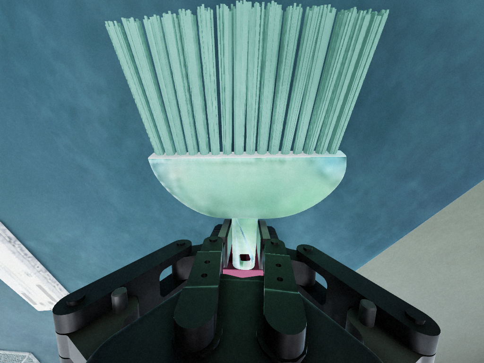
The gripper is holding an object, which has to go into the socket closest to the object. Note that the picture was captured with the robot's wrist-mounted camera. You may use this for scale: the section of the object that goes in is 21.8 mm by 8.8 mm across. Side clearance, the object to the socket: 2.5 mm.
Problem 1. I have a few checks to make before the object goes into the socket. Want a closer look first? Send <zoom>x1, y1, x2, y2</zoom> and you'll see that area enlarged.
<zoom>180, 180, 310, 310</zoom>
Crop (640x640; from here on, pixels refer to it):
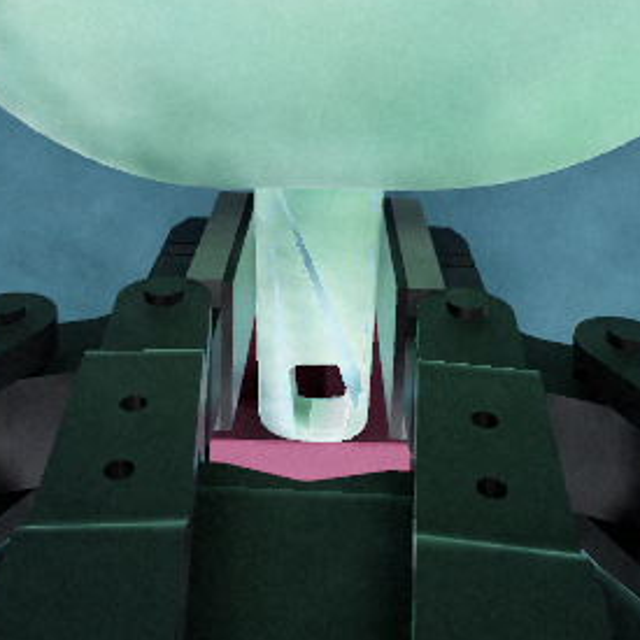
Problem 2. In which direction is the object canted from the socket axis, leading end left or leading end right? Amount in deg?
right, 1°
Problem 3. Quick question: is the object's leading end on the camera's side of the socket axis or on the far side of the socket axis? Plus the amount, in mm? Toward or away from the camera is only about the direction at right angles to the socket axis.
camera's side, 12 mm
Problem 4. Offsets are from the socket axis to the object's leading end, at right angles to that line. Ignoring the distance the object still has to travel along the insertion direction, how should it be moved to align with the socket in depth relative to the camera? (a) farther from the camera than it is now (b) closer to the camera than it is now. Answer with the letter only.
a
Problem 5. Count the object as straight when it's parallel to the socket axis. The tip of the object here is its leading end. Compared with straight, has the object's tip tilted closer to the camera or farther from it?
Farther from the camera.
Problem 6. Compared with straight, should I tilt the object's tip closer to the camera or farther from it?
Closer to the camera.
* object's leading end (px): (314, 424)
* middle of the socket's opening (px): (266, 380)
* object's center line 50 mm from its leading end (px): (319, 264)
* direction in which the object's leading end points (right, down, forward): [-0.01, 0.83, 0.55]
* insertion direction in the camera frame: [-0.02, 0.90, 0.43]
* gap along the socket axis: 1 mm
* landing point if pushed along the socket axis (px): (314, 427)
